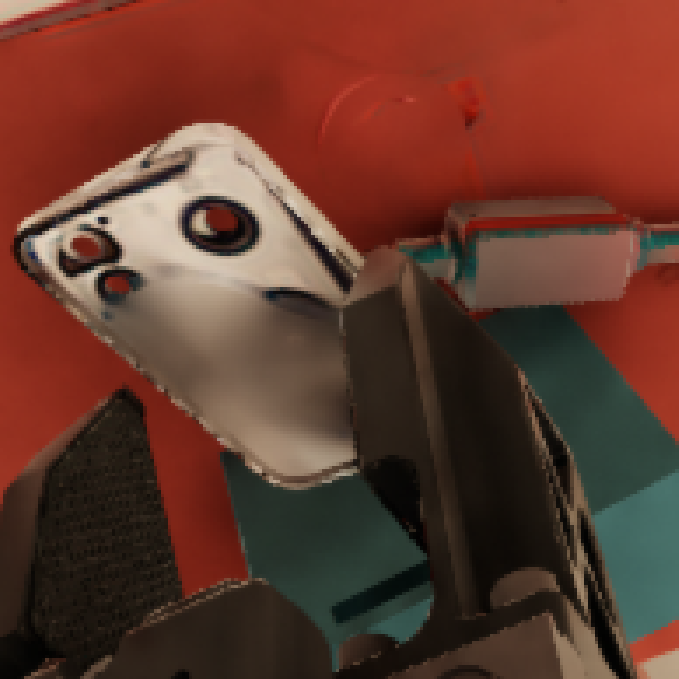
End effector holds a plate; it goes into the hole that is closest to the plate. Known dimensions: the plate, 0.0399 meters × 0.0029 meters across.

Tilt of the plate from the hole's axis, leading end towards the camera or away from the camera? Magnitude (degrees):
Away, 3 degrees
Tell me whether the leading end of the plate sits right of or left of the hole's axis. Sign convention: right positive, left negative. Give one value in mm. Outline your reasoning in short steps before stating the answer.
Leading end at [387, 456], hole at [445, 561]
Gap along the axis ≈ 24.9 mm
Pushed straight in, it lands at [442, 561]
Its miss has a component of 2.9 px left
Scale that way ≈ 6.06 px/mm
Offset = 2.9 / 6.06 = 0.5 mm
Answer: -0.5
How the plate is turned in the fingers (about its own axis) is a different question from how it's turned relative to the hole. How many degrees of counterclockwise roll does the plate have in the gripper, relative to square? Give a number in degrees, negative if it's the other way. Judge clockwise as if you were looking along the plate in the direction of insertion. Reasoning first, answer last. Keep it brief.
Across its leading end, its midline runs from [295, 487] to [490, 421]
Square in the fingers, that would run from [294, 510] to [487, 398]
So it's rolled about 15° clockwise
Answer: -15
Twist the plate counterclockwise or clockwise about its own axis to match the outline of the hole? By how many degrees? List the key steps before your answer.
Across its leading end, its midline runs from [295, 487] to [490, 421]
Matched to the hole, that would run from [297, 525] to [481, 384]
So it's rolled about 26° clockwise
Answer: Counterclockwise, 26 degrees
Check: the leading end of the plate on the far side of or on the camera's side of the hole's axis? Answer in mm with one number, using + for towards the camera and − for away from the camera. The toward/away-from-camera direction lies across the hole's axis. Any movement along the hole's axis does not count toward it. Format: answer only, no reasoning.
-0.2
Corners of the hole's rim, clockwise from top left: [329, 606], [553, 495], [564, 512], [336, 626]
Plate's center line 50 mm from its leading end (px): [168, 243]
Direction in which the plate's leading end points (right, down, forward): [0.60, 0.57, 0.57]
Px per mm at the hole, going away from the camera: 4.2
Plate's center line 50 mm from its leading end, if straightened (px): [243, 182]
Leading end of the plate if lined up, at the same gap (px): [391, 455]
